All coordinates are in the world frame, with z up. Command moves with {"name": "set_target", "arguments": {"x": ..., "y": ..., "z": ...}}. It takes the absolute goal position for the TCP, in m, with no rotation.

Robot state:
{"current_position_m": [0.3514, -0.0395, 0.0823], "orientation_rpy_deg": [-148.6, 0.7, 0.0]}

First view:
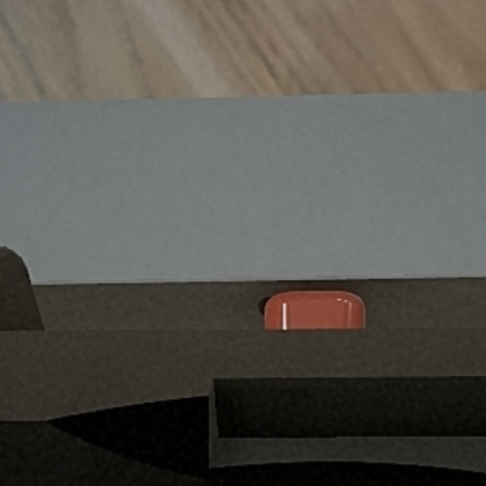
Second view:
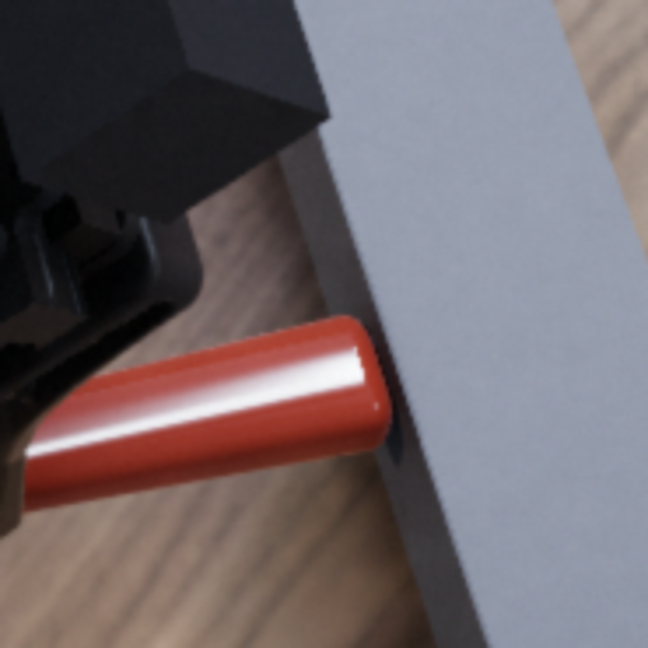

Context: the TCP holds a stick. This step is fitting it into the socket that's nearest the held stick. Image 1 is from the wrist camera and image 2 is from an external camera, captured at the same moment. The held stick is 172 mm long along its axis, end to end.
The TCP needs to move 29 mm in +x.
{"name": "set_target", "arguments": {"x": 0.3804, "y": -0.0395, "z": 0.0823}}
